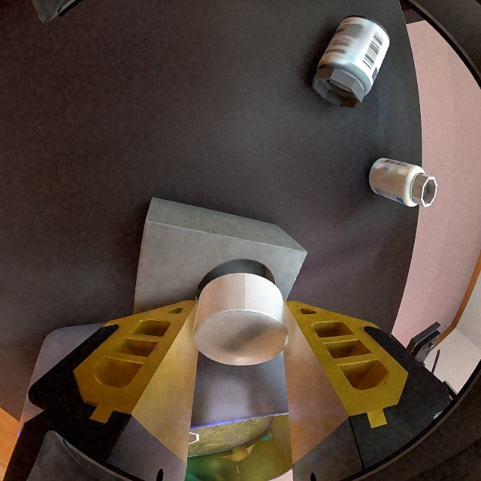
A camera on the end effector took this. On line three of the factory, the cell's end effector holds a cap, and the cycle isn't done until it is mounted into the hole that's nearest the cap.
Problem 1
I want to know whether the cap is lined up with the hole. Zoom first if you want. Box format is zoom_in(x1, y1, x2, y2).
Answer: zoom_in(170, 210, 320, 360)
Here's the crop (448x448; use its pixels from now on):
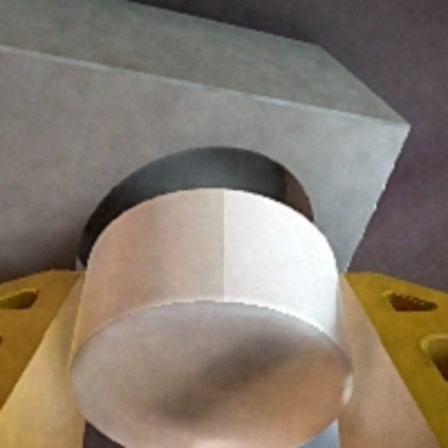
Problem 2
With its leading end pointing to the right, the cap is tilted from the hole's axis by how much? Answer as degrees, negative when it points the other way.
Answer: 18
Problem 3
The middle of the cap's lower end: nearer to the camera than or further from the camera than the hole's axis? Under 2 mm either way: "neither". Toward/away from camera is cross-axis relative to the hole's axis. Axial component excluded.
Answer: neither
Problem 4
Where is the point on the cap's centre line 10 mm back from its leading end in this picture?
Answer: (211, 337)
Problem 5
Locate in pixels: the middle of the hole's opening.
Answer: (199, 255)
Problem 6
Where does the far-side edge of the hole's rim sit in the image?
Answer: (234, 332)
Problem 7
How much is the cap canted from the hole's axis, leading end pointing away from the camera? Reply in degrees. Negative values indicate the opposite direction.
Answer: -1
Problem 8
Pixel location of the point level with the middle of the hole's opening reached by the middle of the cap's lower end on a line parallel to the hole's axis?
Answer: (198, 253)
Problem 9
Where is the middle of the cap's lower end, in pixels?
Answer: (211, 282)
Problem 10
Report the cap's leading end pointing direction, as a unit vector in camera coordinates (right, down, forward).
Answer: [0.01, -0.51, 0.86]
